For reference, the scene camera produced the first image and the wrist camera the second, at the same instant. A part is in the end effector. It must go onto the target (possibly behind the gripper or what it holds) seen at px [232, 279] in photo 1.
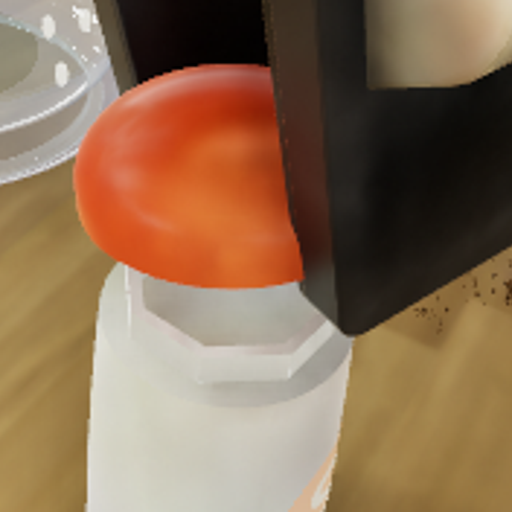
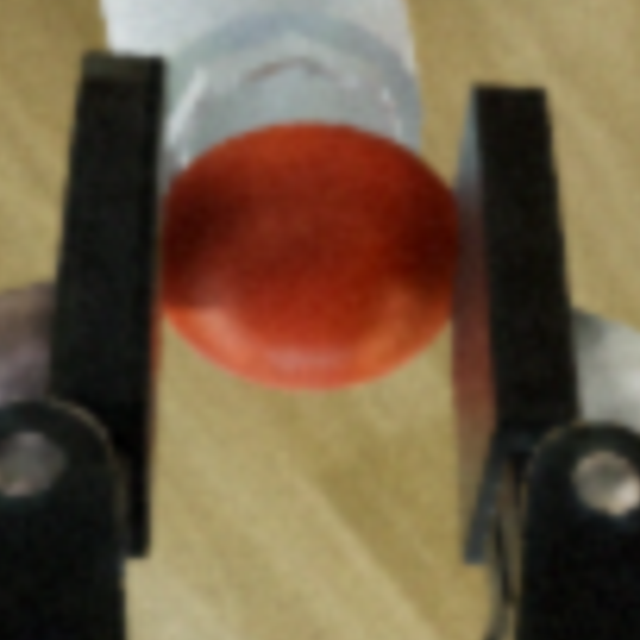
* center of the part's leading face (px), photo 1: (232, 197)
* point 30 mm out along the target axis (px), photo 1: (265, 6)
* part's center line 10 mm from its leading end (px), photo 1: (231, 98)
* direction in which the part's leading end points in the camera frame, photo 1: [-0.01, 0.71, 0.71]
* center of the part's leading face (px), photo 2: (311, 245)
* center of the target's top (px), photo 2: (289, 159)
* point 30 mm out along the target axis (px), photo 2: (332, 359)
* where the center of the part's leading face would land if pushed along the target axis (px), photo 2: (295, 173)
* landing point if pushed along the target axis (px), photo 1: (222, 287)

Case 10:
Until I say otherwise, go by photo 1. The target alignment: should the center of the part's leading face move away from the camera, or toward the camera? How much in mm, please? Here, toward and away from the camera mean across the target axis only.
away, 1.5 mm

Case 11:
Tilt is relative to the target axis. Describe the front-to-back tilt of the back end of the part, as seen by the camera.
Leaning away from the camera

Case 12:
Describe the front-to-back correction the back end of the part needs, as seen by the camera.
Leaning toward the camera

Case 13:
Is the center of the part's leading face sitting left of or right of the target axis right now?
left

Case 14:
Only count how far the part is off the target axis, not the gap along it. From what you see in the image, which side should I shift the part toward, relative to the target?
The right
